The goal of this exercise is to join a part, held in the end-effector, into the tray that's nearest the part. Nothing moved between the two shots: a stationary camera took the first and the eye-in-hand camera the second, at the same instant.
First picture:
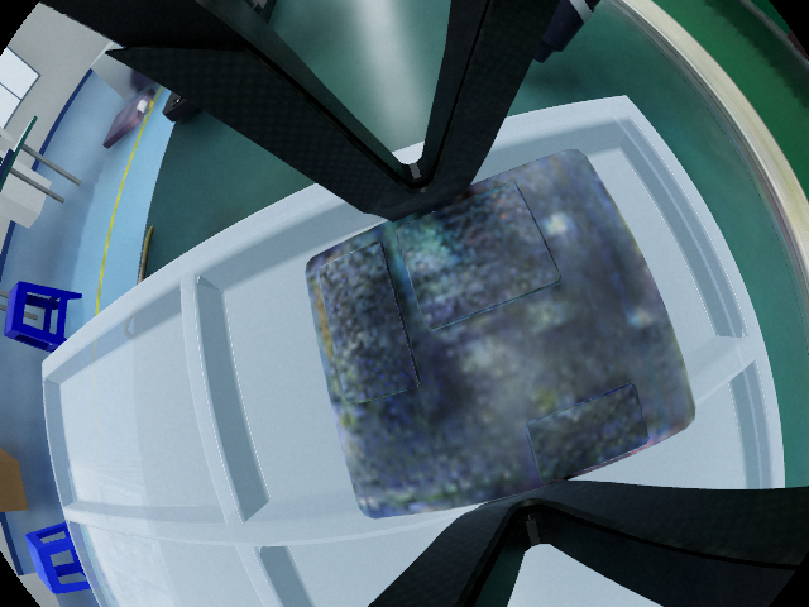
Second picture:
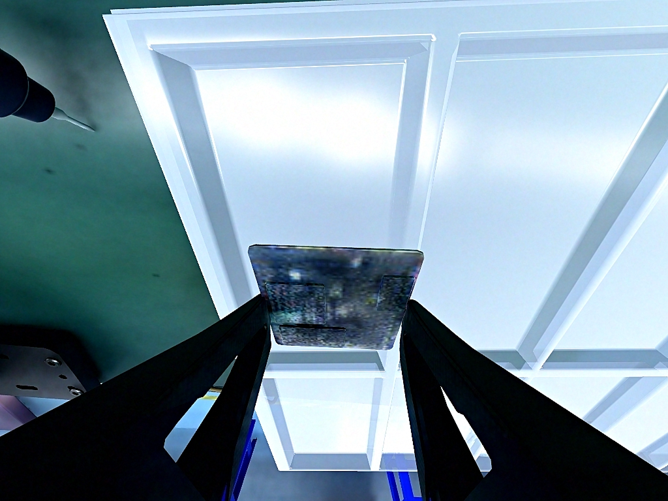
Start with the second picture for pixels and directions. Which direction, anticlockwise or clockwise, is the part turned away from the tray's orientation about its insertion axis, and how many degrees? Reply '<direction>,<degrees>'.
clockwise,2
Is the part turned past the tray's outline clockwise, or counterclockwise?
clockwise
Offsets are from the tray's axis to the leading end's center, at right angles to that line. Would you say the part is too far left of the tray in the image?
No
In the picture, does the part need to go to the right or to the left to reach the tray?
It needs to go to the left.
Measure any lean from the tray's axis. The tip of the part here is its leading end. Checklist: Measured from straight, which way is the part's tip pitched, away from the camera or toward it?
The tip is pitched 10° toward the camera.
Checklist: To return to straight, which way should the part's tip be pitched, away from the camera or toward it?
The tip should be pitched 10° away from the camera.
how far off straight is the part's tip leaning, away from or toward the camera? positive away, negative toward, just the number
-10°
